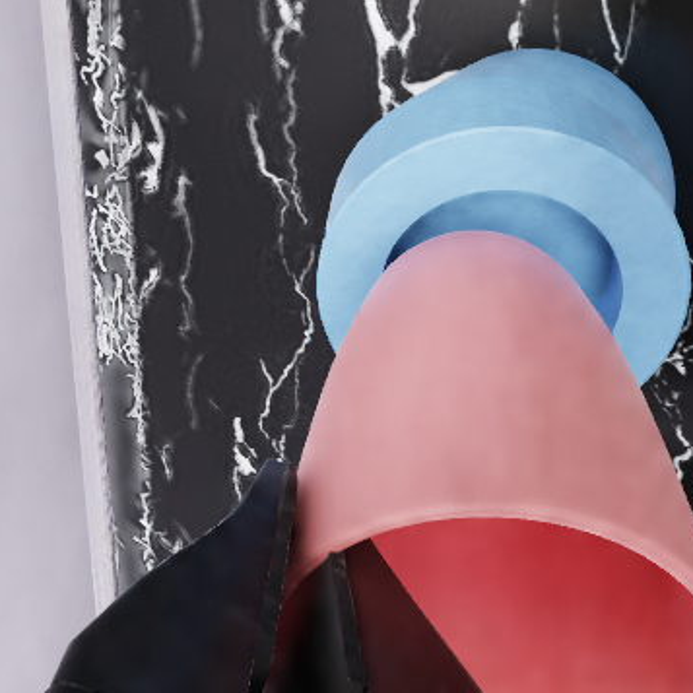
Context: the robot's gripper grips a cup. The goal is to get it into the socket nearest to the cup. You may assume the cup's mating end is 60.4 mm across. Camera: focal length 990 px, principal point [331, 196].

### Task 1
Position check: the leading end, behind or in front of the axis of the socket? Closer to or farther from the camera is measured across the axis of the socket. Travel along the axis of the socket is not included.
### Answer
behind

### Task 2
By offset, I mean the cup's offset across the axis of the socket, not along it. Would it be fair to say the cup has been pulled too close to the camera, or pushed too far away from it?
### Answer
pushed

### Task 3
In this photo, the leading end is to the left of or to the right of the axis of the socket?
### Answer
left
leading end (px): [473, 313]
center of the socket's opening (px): [499, 296]
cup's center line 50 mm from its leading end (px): [479, 447]
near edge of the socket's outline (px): [492, 190]
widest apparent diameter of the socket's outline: 243 px
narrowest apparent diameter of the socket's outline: 201 px
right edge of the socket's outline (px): [623, 289]
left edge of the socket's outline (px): [380, 303]
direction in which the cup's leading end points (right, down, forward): [0.10, -0.46, 0.88]
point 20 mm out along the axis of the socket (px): [504, 342]
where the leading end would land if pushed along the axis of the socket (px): [473, 308]
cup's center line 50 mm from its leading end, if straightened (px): [480, 447]
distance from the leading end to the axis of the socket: 7.7 mm
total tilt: 0°
